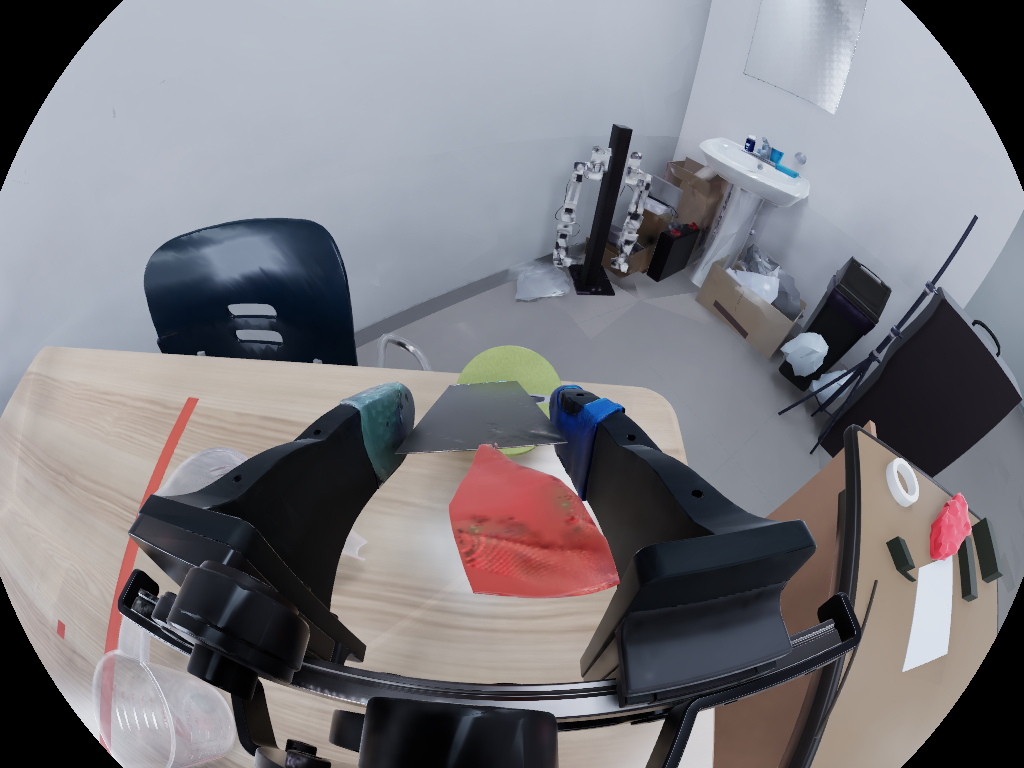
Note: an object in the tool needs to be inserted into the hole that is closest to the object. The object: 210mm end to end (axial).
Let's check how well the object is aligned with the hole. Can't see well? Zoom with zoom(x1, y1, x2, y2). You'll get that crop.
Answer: zoom(390, 270, 590, 470)
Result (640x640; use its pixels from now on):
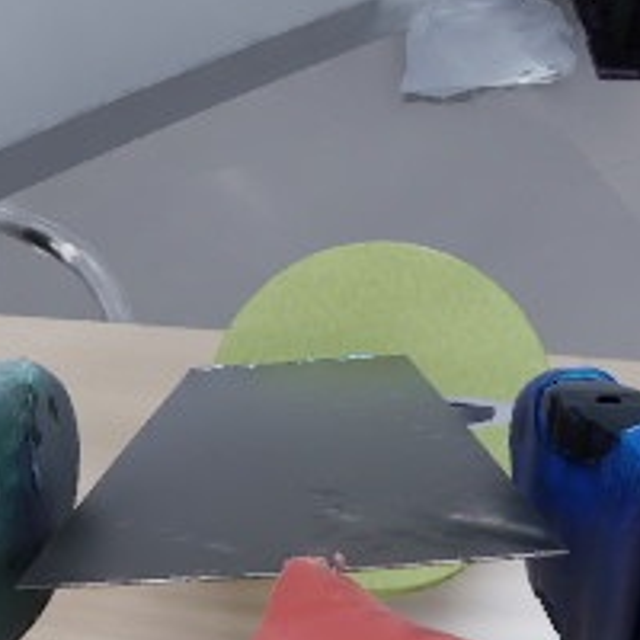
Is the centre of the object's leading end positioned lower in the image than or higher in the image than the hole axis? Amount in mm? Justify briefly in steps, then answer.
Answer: Leading end at [297, 362], hole at [381, 419]
Gap along the axis ≈ 16.4 mm
Pushed straight in, it lands at [298, 356]
Its miss has a component of 64.3 px toward the top of the picture
Scale that way ≈ 4.62 px/mm
Offset = 64.3 / 4.62 = 13.9 mm
=> 13.9 mm higher
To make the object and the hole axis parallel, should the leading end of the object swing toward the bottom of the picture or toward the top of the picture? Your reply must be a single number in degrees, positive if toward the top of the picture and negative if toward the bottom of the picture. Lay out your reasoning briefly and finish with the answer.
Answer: Leading end at [297, 362]
50 mm back along its center line: [303, 394]
If it were straight, that would be at [296, 389]
The difference has a component of 4.9 px toward the bottom of the picture
At about 6.22 px/mm, that's 4.9 / 6.22 = 0.8 mm
Its tail end leans asin(0.8 / 50) = 1° that way, so its leading end points toward the top of the picture
=> -1
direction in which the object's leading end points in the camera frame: [-0.09, -0.10, 0.99]
